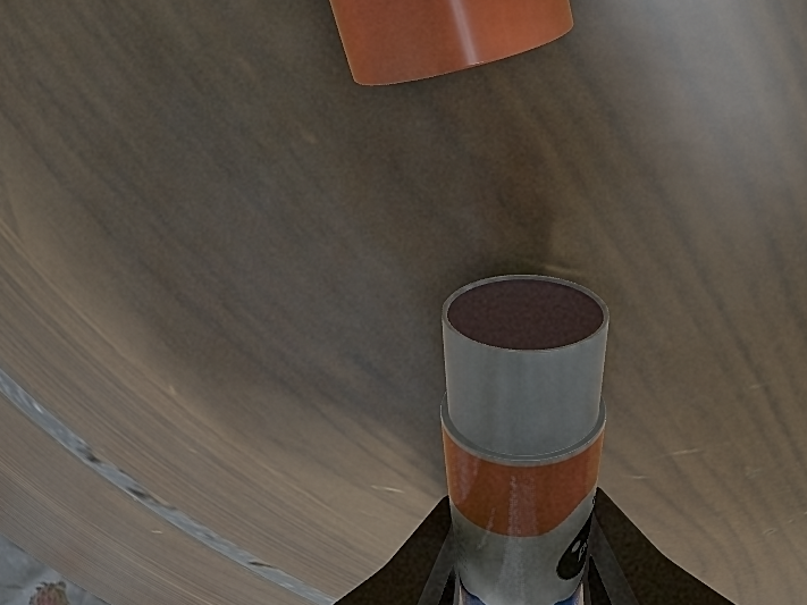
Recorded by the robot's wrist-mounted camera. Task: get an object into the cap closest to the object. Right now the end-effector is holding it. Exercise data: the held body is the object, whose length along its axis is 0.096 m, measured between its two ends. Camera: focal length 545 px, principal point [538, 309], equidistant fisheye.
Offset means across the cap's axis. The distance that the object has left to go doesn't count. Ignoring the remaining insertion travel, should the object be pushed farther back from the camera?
Yes.
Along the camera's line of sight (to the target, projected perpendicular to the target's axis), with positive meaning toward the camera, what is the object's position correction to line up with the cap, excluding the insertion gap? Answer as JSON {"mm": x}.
{"mm": -5.8}
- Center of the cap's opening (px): [462, 45]
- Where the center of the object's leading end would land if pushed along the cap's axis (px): [459, 55]
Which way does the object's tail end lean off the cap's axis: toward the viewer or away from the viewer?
Toward
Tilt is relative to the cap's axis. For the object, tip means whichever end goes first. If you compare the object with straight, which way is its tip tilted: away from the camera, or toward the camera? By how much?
Away from the camera, 10 degrees
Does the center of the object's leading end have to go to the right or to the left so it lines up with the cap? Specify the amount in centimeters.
Right, 0.06 cm
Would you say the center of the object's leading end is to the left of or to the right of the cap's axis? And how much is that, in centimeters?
Left, 0.06 cm
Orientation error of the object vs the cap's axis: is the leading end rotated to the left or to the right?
Right
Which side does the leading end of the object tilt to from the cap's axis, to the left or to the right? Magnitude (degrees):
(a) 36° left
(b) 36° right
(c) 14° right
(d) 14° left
c
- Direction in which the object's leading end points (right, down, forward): [0.03, -0.89, -0.46]
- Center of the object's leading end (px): [525, 307]
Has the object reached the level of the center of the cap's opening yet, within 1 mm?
No
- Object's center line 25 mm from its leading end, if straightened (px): [554, 415]
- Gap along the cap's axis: 3.71 cm
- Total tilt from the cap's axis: 18°
